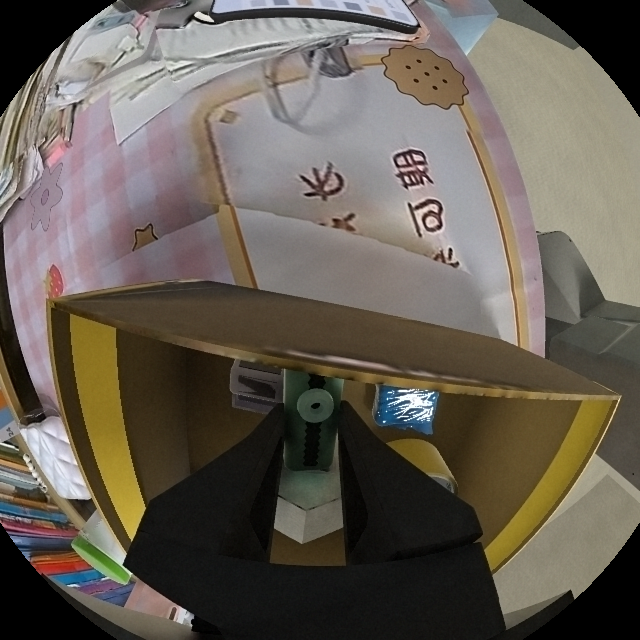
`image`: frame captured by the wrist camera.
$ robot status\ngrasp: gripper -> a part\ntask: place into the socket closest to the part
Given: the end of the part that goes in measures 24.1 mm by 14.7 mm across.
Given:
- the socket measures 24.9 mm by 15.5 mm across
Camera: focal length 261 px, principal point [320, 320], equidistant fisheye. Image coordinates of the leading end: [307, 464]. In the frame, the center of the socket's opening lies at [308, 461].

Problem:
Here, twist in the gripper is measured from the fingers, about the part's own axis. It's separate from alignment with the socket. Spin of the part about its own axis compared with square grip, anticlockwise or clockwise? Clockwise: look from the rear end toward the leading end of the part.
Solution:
Anticlockwise

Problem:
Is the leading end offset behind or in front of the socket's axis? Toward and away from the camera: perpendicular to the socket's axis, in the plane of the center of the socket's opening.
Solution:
In front

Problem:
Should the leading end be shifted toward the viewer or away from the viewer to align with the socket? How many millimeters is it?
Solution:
Away, 2.8 mm

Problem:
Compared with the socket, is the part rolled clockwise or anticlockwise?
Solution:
Anticlockwise

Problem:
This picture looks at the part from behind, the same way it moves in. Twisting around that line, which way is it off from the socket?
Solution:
Counterclockwise.

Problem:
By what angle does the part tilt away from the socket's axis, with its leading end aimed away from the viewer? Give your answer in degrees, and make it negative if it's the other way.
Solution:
-0.6

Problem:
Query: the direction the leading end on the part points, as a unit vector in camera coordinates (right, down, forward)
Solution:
[-0.08, 0.98, 0.18]

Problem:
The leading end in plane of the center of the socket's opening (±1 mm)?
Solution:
Yes

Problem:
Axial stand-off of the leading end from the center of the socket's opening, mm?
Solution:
0.3 mm

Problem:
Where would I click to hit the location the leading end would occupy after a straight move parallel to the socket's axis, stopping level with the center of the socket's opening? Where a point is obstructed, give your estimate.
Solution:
[307, 464]

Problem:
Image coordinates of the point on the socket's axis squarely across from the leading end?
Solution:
[308, 461]

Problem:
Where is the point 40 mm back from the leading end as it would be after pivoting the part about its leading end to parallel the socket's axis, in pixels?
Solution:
[314, 397]
